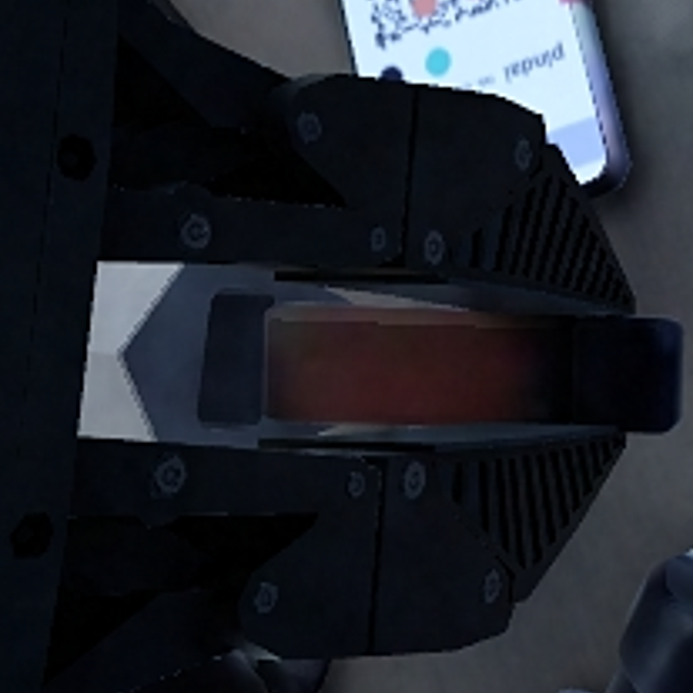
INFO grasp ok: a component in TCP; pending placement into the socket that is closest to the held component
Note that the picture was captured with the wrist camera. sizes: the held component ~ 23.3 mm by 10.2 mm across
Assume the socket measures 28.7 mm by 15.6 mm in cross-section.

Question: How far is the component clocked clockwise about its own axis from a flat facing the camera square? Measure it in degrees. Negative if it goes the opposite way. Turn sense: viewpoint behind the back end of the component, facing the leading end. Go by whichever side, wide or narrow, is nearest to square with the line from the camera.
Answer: -7
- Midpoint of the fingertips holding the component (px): (561, 369)
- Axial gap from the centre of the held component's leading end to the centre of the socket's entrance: 8 mm
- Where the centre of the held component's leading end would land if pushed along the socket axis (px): (239, 359)
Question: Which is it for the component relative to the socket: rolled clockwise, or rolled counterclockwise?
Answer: Counterclockwise
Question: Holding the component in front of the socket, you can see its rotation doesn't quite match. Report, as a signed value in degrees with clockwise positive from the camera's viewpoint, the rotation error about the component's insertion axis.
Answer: -7 degrees
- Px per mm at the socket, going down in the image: 5.1
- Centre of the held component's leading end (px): (272, 361)
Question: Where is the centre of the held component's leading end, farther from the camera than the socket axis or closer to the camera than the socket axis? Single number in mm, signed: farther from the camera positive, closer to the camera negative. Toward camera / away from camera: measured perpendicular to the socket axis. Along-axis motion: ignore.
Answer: 0
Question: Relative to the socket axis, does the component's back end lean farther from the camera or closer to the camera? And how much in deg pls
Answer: 7 deg farther
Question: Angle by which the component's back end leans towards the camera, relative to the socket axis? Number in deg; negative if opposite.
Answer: -7
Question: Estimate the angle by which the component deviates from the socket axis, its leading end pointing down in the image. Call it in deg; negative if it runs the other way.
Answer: 1
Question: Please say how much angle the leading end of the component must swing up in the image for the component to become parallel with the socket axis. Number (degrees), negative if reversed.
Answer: 1
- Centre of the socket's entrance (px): (238, 359)
